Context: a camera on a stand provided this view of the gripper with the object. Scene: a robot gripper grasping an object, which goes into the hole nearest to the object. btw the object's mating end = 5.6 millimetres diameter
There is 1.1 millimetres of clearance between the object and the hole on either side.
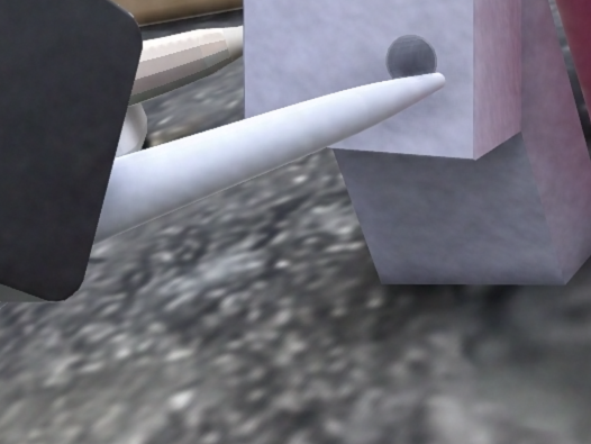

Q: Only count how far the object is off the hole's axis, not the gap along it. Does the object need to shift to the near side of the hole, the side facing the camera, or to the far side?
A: far

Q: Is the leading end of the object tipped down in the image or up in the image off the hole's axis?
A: up

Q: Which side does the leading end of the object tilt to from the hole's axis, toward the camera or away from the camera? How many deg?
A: toward, 8 degrees

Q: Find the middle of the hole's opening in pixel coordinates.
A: (411, 61)

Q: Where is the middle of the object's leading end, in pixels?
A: (437, 80)

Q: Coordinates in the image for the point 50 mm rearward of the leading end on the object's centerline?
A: (229, 155)

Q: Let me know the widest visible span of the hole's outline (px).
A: 50 px

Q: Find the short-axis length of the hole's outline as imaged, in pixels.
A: 47 px

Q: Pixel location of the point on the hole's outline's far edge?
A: (388, 67)

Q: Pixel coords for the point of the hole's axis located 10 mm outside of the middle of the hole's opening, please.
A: (389, 65)

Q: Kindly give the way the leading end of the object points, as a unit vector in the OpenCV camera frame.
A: [0.57, -0.11, 0.82]

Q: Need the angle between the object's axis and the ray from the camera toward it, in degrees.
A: 26 degrees

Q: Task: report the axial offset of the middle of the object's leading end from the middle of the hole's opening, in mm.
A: 10.0 mm

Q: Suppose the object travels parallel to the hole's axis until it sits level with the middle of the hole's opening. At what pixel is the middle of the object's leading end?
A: (456, 75)

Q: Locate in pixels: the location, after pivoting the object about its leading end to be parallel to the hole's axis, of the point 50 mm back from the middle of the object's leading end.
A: (285, 126)
